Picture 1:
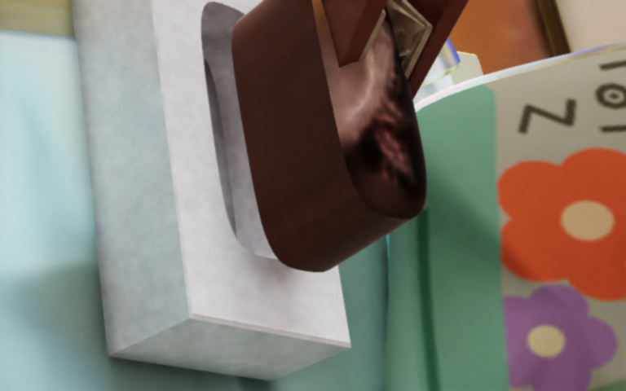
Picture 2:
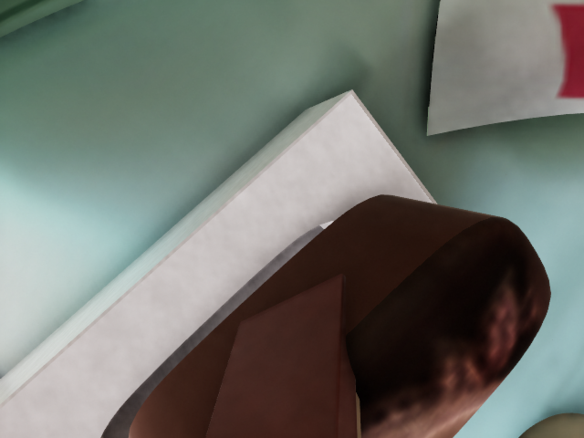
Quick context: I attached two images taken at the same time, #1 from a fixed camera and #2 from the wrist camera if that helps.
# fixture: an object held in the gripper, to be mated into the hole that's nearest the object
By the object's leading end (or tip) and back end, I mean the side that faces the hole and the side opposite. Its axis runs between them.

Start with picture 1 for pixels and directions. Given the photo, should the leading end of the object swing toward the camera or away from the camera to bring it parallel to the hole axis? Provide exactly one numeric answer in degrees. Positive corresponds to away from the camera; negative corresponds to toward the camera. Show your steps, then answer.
If it were straight, the object would be seen about 54° from end-on
It's seen about 49° from end-on
Its back end leans 54 - 49 = 5° toward the camera, so its leading end points away from the camera
=> -5

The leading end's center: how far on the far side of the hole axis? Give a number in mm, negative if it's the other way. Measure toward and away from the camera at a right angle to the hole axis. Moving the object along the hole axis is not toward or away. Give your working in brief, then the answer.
Picture 1: leading end at (283, 142), hole at (246, 127)
Picture 2: leading end at (290, 336), hole at (251, 358)
Let g be the gap along the axis, d the offset away from picture 1's camera, and s the offset downward in picture 1
s ≈ 8.7 mm
In picture 1 it looks 7.0 mm out along the axis: 0.8 g + 0.6 d - 0.01 s = 7.0
In picture 2 it looks 3.0 mm out along the axis: 0.37 g - 0.81 d - 0.45 s = 3.0
Solving: g = 11.4 mm, d = -3.3 mm
=> -3.3

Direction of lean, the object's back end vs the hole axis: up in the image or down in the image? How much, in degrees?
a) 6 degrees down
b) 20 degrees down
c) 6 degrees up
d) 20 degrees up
c

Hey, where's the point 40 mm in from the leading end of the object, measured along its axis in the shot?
(375, 75)

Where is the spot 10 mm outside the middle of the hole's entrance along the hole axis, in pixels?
(271, 113)

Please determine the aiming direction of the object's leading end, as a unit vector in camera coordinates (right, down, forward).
[-0.62, 0.42, 0.66]

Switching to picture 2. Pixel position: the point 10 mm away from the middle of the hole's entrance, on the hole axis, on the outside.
(263, 370)

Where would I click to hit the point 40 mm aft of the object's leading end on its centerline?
(386, 423)

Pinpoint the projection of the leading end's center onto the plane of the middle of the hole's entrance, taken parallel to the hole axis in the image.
(274, 326)

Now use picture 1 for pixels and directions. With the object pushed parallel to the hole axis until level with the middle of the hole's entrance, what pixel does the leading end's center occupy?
(254, 157)

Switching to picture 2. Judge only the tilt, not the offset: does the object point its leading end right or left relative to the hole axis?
left

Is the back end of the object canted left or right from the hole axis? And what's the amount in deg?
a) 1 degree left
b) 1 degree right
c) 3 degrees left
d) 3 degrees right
d

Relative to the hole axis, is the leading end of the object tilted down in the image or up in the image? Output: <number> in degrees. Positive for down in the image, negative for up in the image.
-7

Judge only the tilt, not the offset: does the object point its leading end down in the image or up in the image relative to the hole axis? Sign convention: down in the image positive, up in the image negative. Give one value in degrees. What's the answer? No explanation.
-7
